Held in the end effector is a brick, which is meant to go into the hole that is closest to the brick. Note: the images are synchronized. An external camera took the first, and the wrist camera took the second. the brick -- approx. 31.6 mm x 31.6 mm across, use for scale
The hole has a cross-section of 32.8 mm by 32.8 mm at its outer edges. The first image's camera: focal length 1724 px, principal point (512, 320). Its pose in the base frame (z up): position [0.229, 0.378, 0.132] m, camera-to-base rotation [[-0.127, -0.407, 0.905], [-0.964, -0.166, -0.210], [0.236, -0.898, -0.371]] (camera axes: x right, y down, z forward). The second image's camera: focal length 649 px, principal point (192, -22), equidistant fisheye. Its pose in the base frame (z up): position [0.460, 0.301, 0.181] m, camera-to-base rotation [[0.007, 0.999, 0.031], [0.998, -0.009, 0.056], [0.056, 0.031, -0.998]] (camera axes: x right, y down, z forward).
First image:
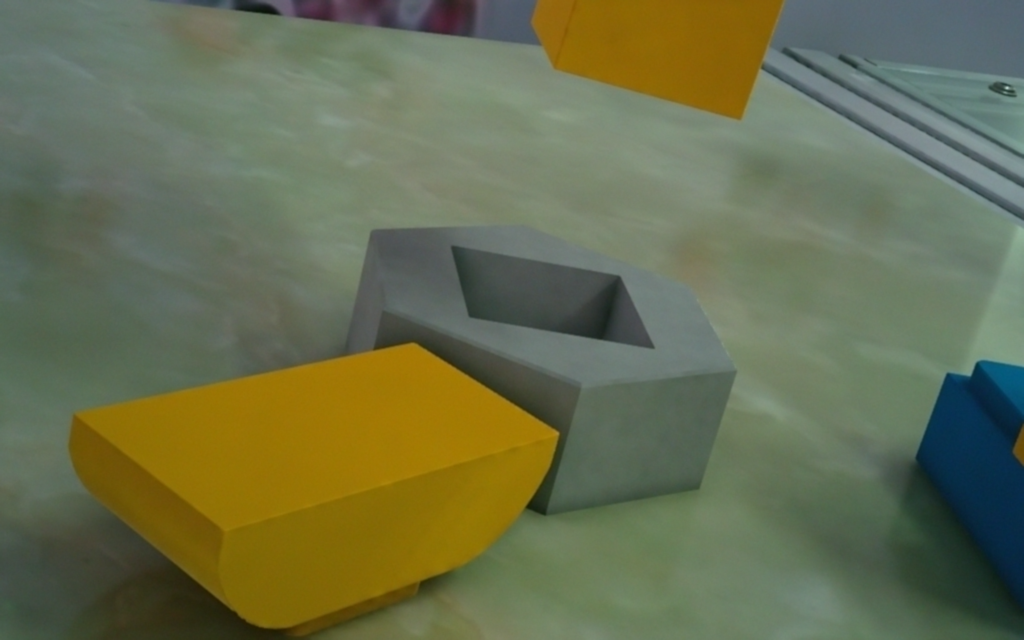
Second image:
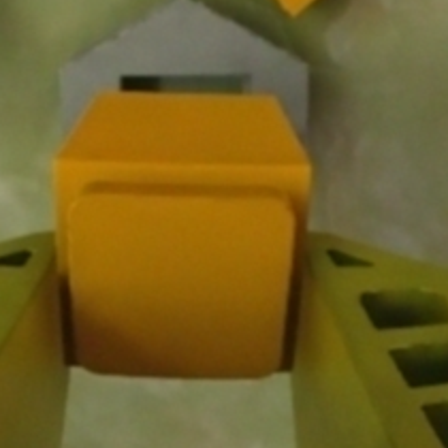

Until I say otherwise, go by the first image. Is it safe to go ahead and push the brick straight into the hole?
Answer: No. Swing the brick's back end 3° left, pivoting on its leading end. Move the brick 4 mm left and 4 mm to the far side. Then guide it straight in.
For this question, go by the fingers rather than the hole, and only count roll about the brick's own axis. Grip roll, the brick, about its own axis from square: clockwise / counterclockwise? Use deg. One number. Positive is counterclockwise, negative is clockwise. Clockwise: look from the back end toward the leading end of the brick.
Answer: -1
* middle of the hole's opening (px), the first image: (549, 295)
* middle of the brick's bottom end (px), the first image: (632, 70)
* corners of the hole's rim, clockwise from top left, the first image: (450, 244), (620, 275), (655, 349), (468, 317)
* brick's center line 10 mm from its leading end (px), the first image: (651, 12)
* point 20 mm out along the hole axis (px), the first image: (577, 190)
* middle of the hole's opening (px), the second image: (186, 138)
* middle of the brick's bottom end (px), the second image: (184, 177)
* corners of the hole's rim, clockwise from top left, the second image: (118, 75), (251, 73), (250, 197), (122, 200)
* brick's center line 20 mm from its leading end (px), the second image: (182, 221)
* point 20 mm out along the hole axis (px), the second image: (190, 163)
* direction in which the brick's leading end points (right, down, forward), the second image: [0.00, -0.05, 1.00]
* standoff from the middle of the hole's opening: 44 mm
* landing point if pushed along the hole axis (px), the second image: (176, 119)
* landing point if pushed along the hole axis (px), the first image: (566, 309)
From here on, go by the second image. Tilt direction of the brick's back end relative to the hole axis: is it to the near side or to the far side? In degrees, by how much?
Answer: 0°
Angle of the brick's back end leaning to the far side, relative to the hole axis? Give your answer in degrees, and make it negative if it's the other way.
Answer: 0
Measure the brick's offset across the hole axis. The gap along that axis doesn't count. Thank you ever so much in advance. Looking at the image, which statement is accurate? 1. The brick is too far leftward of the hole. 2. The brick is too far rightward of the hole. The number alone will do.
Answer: 1
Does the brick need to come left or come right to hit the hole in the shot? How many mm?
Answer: Right, 2 mm
